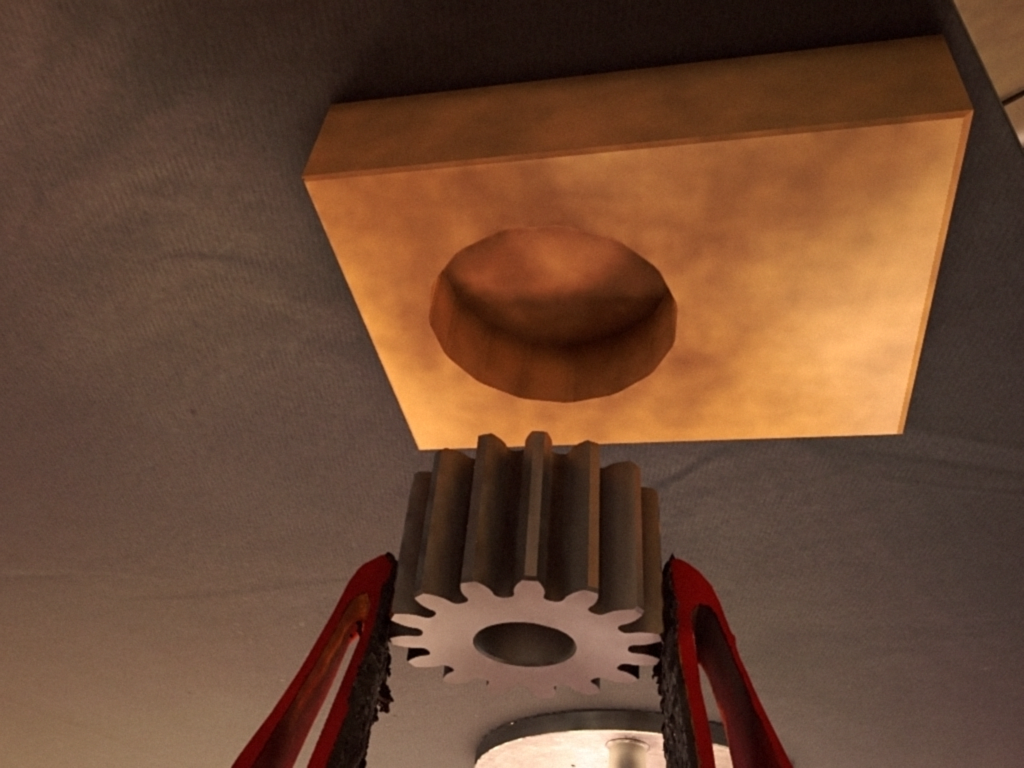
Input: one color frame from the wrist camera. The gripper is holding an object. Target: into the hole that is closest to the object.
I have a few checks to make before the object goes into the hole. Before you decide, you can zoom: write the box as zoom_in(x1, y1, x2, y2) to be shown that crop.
zoom_in(230, 40, 860, 670)
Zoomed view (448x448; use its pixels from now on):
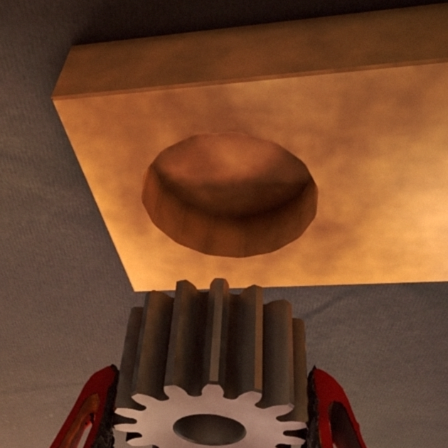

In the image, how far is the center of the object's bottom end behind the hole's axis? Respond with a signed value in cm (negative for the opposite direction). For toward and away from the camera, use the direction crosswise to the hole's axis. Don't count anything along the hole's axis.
+1.59

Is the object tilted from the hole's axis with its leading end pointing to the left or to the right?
left

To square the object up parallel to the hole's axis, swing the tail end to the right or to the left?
left

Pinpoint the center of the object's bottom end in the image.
(216, 330)

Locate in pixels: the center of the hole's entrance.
(228, 201)

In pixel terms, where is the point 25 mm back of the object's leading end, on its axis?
(209, 429)

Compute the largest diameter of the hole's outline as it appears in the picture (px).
176 px

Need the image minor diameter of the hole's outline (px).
124 px

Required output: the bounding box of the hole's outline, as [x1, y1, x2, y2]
[142, 132, 317, 257]

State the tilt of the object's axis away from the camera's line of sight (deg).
57 degrees

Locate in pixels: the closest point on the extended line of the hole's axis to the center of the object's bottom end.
(220, 291)

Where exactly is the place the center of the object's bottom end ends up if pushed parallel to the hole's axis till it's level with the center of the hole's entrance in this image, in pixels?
(224, 242)

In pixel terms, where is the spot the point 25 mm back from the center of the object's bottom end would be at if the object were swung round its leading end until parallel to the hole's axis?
(206, 428)
